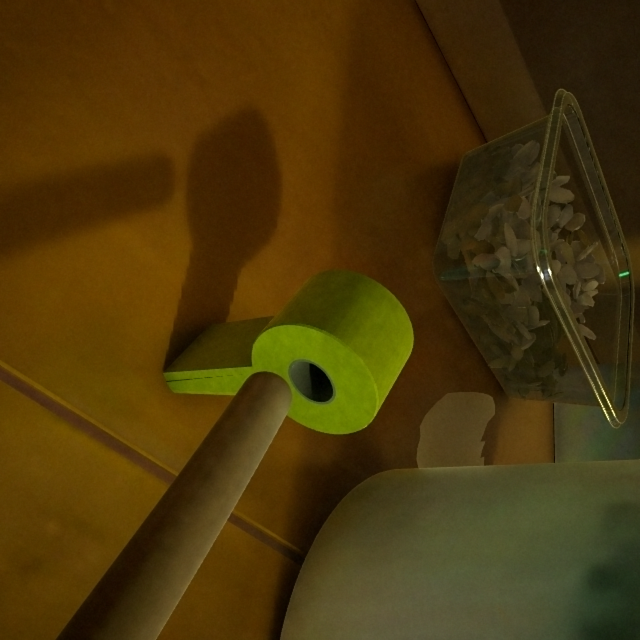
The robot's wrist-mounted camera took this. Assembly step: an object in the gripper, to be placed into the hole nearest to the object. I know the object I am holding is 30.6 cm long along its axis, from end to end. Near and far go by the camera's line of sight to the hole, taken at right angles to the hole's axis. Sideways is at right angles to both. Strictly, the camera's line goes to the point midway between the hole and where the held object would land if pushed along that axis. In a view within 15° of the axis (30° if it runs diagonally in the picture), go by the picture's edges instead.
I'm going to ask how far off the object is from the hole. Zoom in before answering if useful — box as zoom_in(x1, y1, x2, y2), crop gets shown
zoom_in(60, 190, 420, 550)
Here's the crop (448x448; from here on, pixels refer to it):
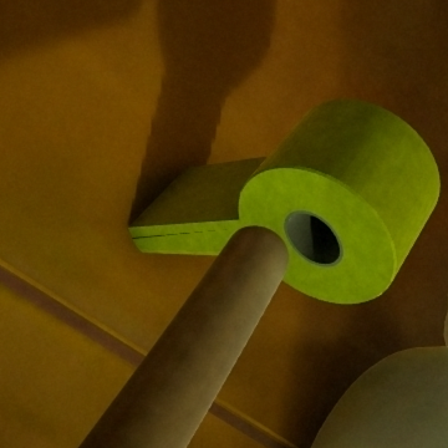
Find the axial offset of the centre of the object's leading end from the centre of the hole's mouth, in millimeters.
18 mm
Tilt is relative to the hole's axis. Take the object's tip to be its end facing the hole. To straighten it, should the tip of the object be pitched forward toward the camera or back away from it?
The tip should be pitched forward toward the camera.
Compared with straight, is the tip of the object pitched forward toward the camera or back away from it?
The tip is pitched back away from the camera.
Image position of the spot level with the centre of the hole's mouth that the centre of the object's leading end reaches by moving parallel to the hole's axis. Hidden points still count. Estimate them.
(309, 187)
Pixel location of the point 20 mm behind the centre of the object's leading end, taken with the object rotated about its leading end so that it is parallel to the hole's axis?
(205, 321)
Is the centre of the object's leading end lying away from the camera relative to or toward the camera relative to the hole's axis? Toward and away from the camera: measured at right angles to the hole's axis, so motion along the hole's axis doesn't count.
Toward
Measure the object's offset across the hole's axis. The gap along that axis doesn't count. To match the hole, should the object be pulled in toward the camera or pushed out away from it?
Pushed out
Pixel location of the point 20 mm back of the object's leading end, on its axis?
(220, 315)
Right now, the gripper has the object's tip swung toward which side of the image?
Left
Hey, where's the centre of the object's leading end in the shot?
(264, 245)
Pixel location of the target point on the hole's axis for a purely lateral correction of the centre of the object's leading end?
(270, 298)
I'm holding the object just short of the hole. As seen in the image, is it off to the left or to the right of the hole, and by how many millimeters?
To the left, 7 mm
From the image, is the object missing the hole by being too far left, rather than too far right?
Yes
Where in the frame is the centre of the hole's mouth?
(313, 239)
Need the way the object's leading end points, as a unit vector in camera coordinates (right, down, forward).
[0.30, -0.49, 0.82]
